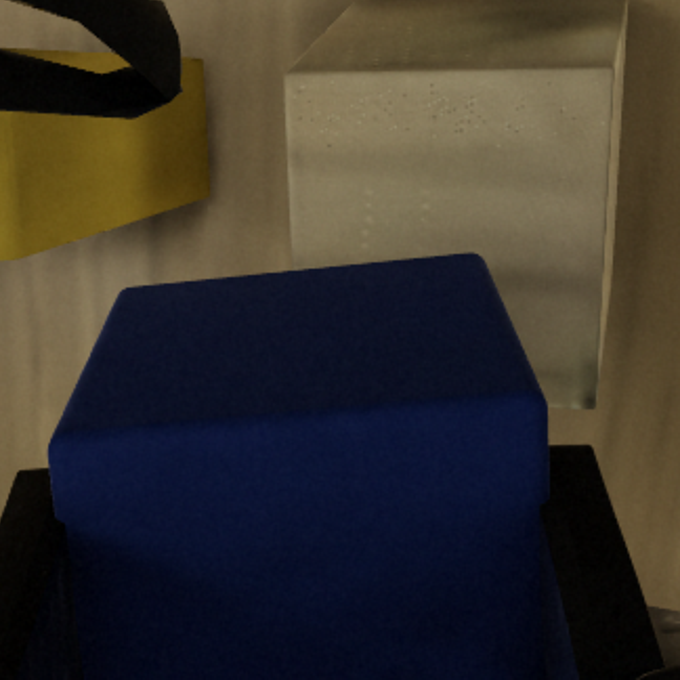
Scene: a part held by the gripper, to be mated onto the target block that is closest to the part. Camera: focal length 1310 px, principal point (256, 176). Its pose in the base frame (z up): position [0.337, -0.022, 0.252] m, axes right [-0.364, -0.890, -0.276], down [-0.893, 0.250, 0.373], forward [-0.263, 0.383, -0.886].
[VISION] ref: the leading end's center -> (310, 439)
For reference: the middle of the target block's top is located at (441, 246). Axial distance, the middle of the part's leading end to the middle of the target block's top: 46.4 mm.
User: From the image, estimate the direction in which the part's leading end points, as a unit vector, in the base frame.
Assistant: [-0.06, 0.26, -0.96]
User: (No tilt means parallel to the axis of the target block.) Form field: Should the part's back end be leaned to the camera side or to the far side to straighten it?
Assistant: The back end should be leaned 12° to the far side.
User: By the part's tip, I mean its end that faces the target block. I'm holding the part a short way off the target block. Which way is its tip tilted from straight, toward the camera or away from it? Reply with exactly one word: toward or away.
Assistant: away
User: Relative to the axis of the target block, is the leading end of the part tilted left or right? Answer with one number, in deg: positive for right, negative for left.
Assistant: -9
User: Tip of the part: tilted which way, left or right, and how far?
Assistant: 9° to the left
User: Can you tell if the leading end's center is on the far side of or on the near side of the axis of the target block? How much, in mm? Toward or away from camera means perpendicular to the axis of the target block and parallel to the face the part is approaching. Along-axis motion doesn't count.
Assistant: 13.2 mm to the far side
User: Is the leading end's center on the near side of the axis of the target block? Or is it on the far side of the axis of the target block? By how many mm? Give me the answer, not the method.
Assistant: 13.2 mm to the far side
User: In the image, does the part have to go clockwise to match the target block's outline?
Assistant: Yes.
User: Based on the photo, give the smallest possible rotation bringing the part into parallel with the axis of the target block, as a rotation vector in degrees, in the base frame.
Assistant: [-15, -4, 0]
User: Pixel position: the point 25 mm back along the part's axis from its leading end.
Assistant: (306, 527)
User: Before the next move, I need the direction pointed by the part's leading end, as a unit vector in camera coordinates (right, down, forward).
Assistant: [0.06, -0.24, 0.97]
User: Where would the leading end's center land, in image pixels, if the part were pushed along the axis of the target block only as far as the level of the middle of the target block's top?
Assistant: (374, 292)
